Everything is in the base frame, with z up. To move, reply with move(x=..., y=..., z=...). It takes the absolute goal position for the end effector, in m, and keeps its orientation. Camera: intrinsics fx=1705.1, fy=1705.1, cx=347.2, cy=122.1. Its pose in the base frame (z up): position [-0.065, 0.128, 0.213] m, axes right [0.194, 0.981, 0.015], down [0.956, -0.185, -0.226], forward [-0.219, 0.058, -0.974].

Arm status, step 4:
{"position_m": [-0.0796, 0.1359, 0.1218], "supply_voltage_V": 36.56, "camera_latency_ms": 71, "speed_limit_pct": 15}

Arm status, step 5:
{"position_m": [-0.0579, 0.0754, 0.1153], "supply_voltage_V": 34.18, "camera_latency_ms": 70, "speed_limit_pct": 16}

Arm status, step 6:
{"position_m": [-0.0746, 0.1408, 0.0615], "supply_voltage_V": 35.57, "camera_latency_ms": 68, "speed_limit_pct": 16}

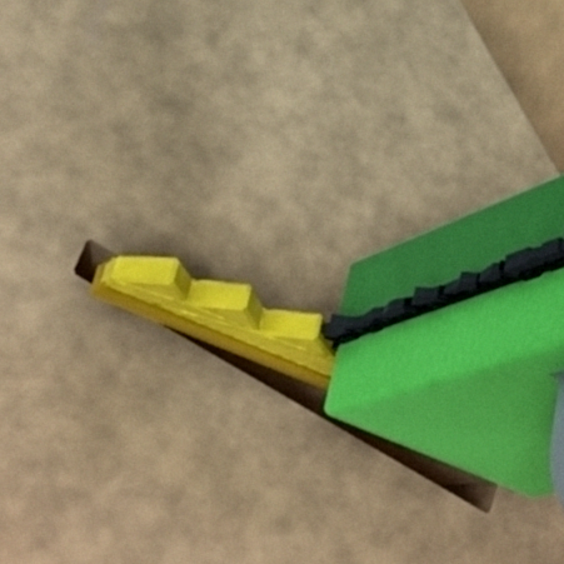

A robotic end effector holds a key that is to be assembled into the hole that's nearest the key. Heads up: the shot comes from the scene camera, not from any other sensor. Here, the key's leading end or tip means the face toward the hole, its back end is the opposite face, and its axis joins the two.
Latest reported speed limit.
16%
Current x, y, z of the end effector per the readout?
[-0.0746, 0.1408, 0.0615]
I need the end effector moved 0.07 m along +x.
move(x=-0.0046, y=0.1408, z=0.0615)
